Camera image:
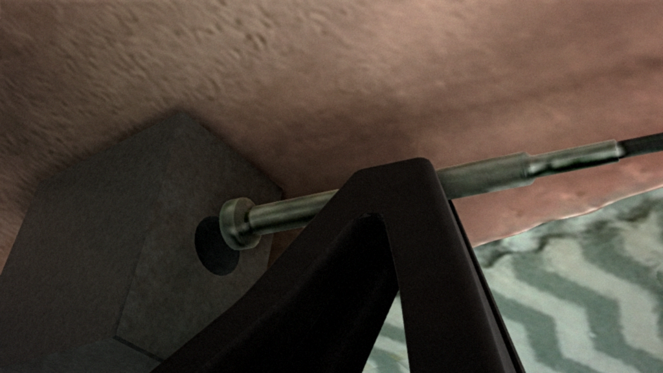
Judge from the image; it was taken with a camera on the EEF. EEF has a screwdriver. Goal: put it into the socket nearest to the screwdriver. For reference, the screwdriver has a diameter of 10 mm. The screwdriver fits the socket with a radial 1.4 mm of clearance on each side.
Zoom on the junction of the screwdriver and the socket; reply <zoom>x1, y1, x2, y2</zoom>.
<zoom>100, 103, 370, 373</zoom>
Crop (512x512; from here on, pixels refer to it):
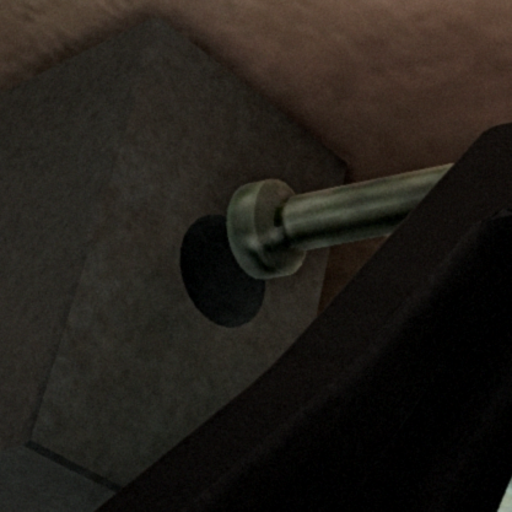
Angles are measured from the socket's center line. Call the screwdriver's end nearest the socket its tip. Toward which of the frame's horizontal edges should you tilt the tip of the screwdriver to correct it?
Toward the bottom edge
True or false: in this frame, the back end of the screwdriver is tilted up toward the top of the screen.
False
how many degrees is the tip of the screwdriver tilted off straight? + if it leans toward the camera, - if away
+9°
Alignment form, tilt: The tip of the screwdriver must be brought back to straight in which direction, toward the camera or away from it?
The tip must be brought back 9° away from the camera.
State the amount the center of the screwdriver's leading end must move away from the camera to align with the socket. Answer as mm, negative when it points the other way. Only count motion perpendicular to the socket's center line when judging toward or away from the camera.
4.9
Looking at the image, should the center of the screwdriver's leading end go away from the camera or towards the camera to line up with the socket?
Away
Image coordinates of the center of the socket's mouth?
(223, 270)
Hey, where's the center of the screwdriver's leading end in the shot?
(249, 232)
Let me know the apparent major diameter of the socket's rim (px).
117 px
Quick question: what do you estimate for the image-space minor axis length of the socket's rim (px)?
82 px
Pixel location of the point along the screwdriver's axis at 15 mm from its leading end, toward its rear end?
(373, 208)
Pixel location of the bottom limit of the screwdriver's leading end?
(259, 279)
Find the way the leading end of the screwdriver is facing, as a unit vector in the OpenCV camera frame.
[-0.88, 0.18, 0.43]
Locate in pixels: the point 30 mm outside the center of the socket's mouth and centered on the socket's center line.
(431, 200)
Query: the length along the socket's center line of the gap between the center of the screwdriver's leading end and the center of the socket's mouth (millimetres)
9.9 mm
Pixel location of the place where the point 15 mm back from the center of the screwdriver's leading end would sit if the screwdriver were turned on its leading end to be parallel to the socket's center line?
(355, 195)
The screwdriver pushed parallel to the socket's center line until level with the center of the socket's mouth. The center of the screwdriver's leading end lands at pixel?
(185, 255)
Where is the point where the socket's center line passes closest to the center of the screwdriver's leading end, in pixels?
(287, 249)
